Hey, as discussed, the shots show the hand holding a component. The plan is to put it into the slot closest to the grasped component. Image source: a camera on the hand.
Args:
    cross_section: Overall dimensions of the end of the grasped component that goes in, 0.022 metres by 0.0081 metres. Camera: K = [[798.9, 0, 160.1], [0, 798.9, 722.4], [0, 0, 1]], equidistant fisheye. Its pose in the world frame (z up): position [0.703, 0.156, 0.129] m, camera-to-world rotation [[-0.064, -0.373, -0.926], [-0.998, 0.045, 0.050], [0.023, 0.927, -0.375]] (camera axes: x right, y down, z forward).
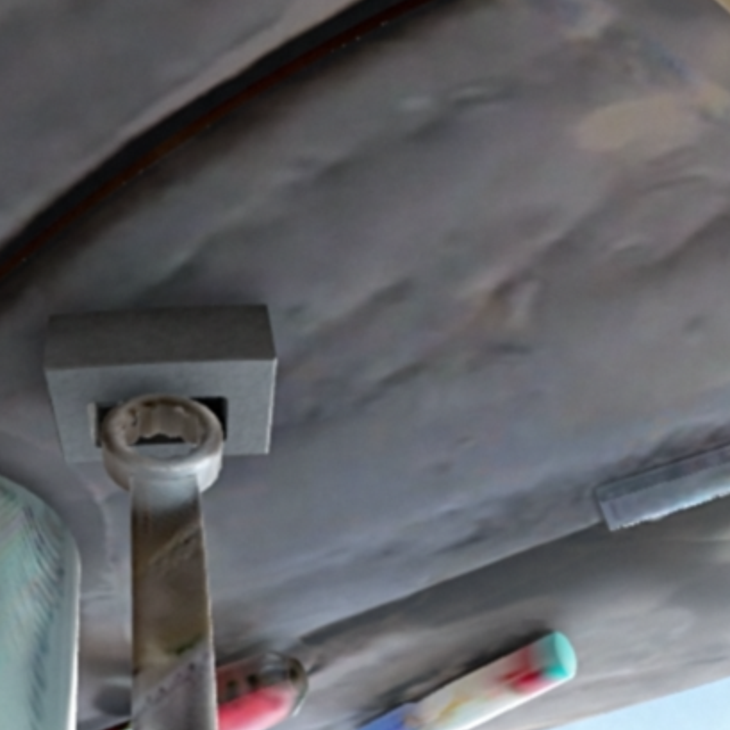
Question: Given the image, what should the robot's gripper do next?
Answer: Tilt the component's back end 6° to the far side, pivoting on its leading end. Twist it 3° counterclockwise, as seen from its back end. Shift the component 5.9 mm to the far side. Then push it straight in.
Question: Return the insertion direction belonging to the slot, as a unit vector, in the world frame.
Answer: [0.00, 0.00, -1.00]
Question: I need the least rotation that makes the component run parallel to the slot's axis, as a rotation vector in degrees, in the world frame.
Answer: [1, -6, 0]
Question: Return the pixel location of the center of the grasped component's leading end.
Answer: (159,407)
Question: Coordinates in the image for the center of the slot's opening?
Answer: (158,422)
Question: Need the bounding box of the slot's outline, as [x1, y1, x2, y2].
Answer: [86, 396, 228, 448]
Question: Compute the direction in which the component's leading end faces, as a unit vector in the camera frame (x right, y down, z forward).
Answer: [-0.01, -0.88, 0.47]
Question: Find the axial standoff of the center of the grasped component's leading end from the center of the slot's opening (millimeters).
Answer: 1.7
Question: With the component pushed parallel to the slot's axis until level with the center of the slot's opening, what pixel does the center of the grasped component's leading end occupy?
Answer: (159,401)
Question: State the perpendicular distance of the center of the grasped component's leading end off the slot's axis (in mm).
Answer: 5.9
